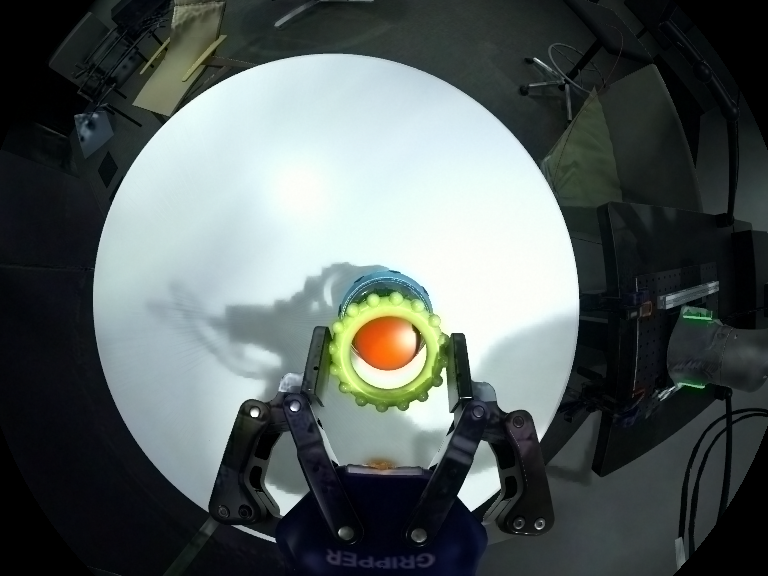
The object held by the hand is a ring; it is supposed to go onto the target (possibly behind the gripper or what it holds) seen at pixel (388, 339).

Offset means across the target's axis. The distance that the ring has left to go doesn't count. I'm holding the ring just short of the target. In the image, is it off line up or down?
down
